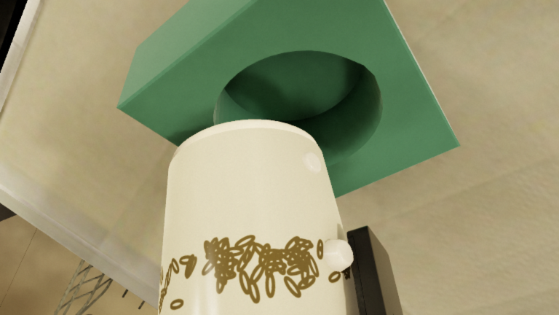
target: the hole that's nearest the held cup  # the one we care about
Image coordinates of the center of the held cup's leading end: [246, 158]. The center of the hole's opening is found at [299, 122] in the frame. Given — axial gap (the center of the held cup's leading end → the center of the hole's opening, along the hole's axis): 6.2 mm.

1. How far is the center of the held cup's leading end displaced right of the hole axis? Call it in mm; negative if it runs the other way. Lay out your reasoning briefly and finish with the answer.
Leading end at [246, 158], hole at [299, 122]
Gap along the axis ≈ 6.2 mm
Pushed straight in, it lands at [246, 147]
Its miss has a component of 53.7 px left
Scale that way ≈ 2.44 px/mm
Offset = 53.7 / 2.44 = 22.0 mm
Answer: -22.0
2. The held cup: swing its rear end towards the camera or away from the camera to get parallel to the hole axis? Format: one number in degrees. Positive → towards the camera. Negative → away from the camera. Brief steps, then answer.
If it were straight, the held cup would be seen about 51° from end-on
It's seen about 60° from end-on
Its rear end leans 60 - 51 = 9° away from the camera, so its leading end points towards the camera
Answer: +9
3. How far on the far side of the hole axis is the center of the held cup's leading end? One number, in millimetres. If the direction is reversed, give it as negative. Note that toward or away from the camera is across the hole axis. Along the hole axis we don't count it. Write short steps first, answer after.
Leading end at [246, 158], hole at [299, 122]
Gap along the axis ≈ 6.2 mm
Pushed straight in, it lands at [246, 147]
Its miss has a component of 21.8 px away from the camera
Scale that way ≈ 1.66 px/mm
Offset = 21.8 / 1.66 = 13.1 mm
Answer: +13.1
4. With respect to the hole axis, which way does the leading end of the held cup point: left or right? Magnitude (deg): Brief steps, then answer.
Leading end at [246, 158]
50 mm back along its center line: [259, 284]
If it were straight, that would be at [247, 279]
The difference has a component of 10.4 px right
At about 3.0 px/mm, that's 10.4 / 3.0 = 3.5 mm
Its rear end leans asin(3.5 / 50) = 4° that way, so its leading end points left
Answer: Left, 4°
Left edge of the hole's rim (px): [214, 127]
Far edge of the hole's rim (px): [297, 172]
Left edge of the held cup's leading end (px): [175, 167]
